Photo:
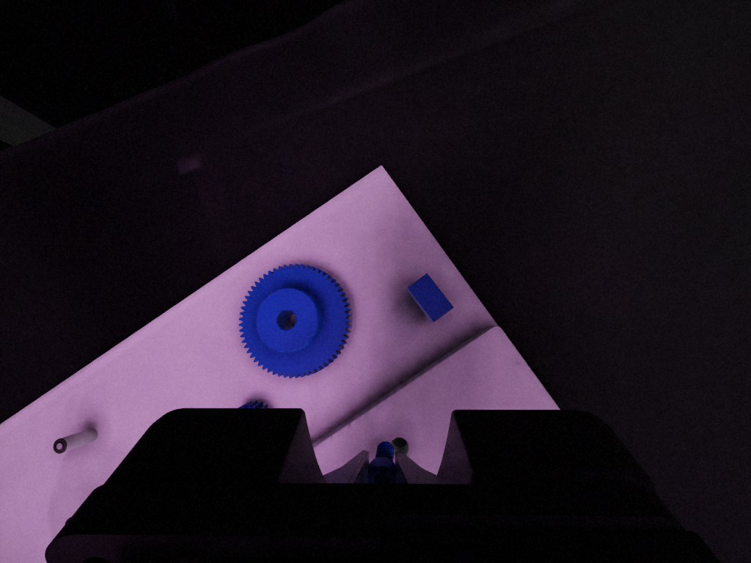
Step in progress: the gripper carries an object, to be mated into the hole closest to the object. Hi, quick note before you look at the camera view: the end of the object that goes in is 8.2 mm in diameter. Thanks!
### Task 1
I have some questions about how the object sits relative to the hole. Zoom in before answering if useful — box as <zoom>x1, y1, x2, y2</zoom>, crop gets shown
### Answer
<zoom>340, 410, 440, 510</zoom>
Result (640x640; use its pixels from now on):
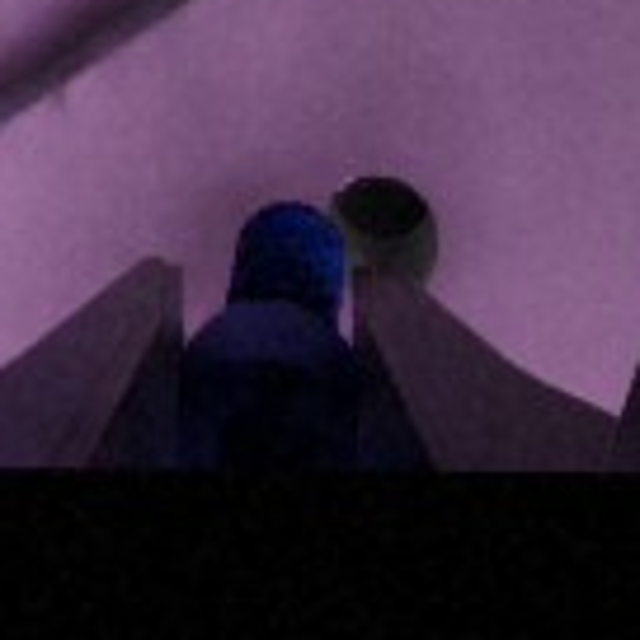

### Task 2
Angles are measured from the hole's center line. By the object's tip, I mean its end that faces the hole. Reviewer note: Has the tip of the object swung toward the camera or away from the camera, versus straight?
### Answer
The tip has swung 6° toward the camera.

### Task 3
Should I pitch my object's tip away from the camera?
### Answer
Yes.

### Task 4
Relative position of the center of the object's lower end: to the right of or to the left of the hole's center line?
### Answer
left

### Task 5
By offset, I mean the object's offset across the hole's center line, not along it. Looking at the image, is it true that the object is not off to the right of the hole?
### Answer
Yes

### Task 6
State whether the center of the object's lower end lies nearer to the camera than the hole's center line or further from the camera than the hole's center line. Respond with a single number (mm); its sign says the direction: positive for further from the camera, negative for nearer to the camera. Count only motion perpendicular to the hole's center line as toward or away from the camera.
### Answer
-0.1

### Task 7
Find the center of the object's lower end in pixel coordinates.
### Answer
[290, 253]

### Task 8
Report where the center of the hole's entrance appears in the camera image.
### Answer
[378, 238]

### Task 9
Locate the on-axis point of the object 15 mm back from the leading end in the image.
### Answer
[274, 356]

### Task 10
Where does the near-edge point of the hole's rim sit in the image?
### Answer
[386, 178]

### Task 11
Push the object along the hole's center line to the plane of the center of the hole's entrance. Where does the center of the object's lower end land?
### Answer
[296, 222]
